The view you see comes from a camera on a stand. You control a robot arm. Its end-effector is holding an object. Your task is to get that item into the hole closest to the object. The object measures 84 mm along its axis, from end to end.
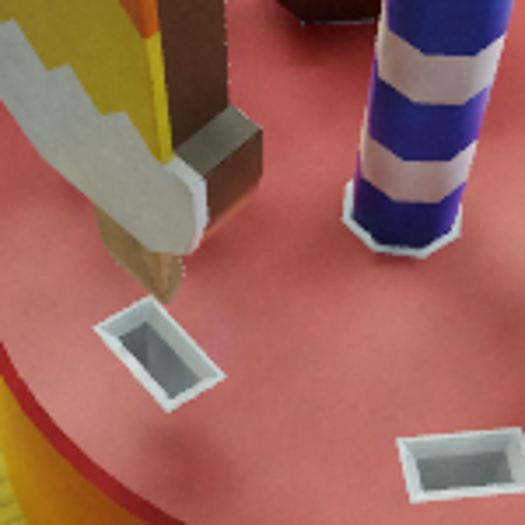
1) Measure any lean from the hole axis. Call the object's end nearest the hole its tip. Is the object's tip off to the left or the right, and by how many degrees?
The right, 4°

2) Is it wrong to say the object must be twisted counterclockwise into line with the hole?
Yes

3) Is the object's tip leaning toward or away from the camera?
It's leaning away from the camera.

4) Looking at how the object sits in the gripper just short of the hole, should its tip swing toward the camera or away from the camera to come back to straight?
Its tip should swing 6° toward the camera.

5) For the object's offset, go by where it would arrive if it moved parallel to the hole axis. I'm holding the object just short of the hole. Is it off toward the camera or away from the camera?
It's off toward the camera.

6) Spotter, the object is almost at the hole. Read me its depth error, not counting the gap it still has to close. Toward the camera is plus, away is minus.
+3 mm

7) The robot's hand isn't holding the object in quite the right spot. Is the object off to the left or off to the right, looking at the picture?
It's off to the left.

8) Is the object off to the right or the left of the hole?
It's off to the left.

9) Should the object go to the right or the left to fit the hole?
It should go to the right.
